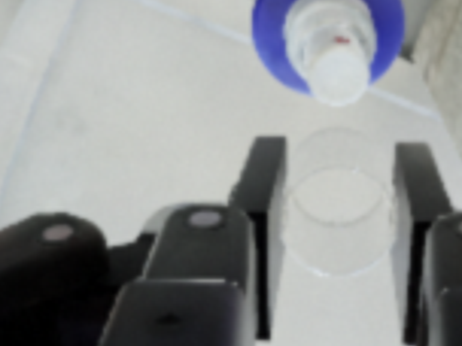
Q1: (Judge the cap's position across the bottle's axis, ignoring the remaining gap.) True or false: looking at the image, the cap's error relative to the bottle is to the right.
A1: False
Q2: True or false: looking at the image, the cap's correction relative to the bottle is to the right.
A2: True
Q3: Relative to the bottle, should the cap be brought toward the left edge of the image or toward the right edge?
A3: It should be brought toward the right edge.
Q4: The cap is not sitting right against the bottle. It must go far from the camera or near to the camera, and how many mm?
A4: Near to the camera, by 13.7 mm.
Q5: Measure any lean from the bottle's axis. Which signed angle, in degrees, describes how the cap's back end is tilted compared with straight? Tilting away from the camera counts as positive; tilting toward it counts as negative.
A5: -15°
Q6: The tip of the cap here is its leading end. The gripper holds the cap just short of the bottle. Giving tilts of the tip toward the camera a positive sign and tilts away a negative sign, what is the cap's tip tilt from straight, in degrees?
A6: -15°
